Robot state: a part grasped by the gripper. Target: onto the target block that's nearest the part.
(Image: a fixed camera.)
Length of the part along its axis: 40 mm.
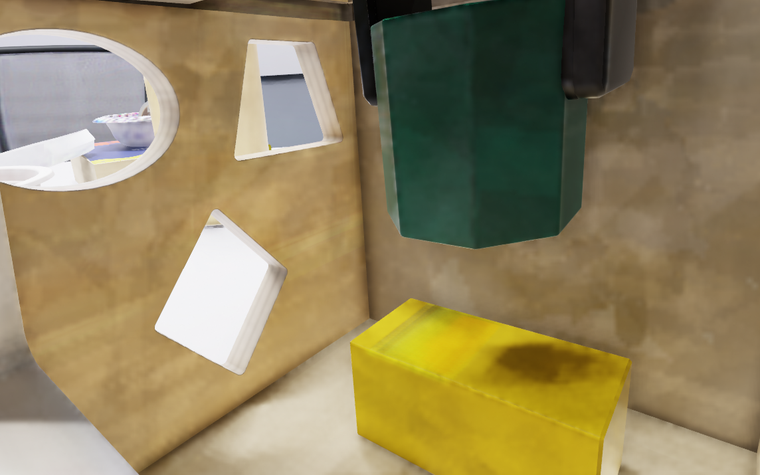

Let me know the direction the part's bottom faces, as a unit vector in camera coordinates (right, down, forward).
[0.12, 0.94, 0.33]

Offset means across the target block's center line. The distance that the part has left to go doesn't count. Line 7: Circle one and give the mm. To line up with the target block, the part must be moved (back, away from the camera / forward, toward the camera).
Back, away from the camera, 2 mm

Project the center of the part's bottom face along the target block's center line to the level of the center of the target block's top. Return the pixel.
(478, 353)

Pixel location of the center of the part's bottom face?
(479, 211)

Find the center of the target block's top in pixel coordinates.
(481, 349)

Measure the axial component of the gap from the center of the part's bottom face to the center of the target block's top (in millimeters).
35 mm

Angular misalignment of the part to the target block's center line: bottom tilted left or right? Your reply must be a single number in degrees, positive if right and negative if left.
+2.2

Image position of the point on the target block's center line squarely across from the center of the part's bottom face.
(482, 208)

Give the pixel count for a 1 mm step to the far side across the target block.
2.3

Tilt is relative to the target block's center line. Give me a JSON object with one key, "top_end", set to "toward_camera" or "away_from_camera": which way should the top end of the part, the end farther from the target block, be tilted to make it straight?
{"top_end": "away_from_camera"}

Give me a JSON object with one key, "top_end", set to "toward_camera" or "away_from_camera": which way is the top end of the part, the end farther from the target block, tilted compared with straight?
{"top_end": "toward_camera"}

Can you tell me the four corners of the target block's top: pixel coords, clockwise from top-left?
(347, 341), (410, 296), (633, 357), (603, 439)
